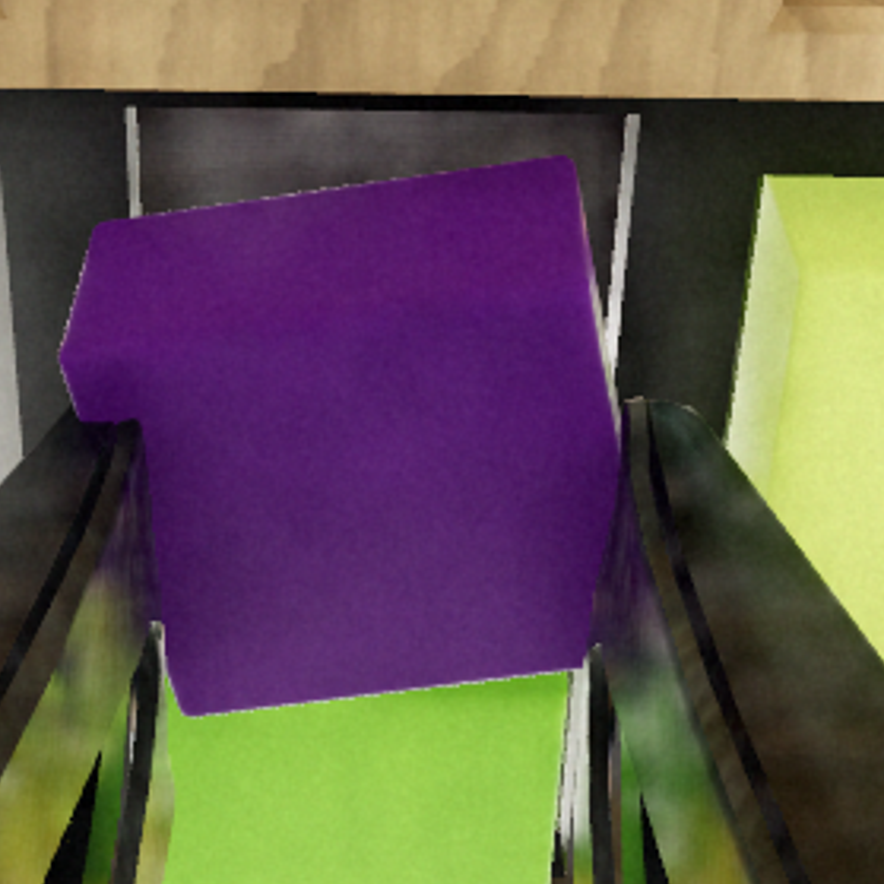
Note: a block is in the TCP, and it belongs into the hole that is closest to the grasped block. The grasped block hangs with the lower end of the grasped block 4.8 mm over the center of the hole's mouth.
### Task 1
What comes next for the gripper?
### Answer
Roll the block 12 degrees clockwise, as seen from its rear end. Then slide it straight in.
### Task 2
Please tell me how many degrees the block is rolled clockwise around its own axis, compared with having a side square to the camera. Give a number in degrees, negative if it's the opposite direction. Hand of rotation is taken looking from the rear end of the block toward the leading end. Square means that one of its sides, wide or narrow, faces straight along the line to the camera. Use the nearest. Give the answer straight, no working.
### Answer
-13
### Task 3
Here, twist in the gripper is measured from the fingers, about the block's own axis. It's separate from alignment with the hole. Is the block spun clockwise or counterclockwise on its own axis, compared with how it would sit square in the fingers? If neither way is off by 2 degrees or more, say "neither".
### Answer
Counterclockwise
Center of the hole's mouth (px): [378, 314]
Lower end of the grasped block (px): [376, 369]
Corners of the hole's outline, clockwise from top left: [122, 105], [641, 112], [604, 499], [140, 496]
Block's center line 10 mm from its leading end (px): [370, 503]
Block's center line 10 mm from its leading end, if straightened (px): [375, 501]
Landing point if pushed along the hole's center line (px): [376, 313]
